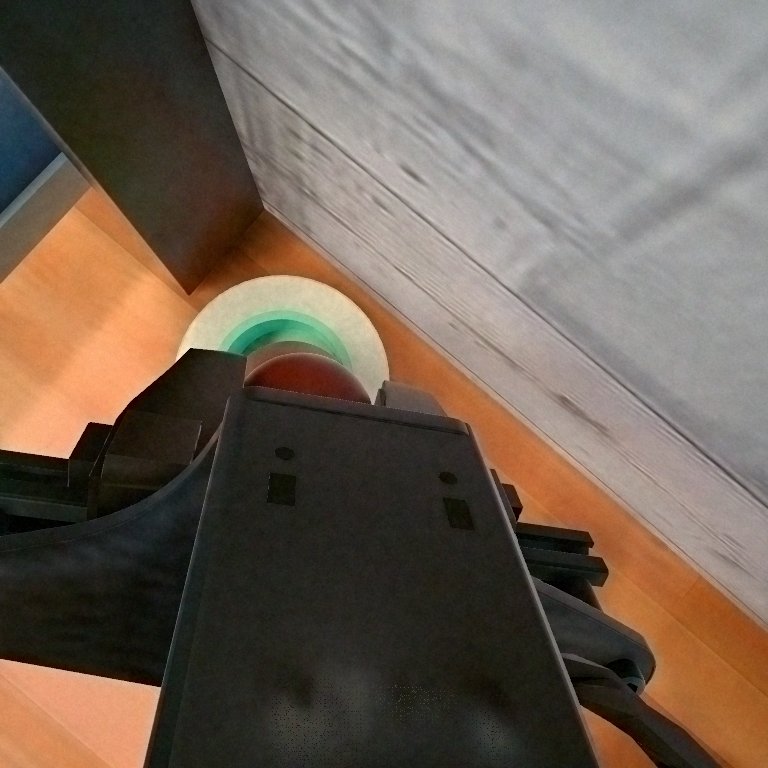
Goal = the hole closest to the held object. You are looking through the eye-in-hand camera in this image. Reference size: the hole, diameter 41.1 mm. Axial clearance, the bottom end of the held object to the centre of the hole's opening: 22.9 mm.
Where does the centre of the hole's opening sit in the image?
(282, 381)

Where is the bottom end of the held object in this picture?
(290, 406)

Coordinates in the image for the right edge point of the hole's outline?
(344, 381)

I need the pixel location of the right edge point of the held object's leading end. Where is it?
(356, 406)

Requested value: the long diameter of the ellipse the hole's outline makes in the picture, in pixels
126 px

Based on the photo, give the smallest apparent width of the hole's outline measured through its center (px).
124 px

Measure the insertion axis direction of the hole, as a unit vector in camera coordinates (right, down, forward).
[-0.06, 0.06, 1.00]

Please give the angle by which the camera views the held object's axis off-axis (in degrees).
5°

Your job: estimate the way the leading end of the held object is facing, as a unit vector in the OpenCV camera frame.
[-0.18, -0.04, 0.98]

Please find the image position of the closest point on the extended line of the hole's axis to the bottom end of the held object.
(275, 376)

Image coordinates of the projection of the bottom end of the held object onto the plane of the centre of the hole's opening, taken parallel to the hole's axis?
(296, 408)

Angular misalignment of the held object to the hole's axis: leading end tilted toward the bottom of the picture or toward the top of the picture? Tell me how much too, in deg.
up, 6°

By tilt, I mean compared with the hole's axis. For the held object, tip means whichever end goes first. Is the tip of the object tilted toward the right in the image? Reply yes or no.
no

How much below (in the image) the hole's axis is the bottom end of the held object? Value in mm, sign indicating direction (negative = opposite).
9.0
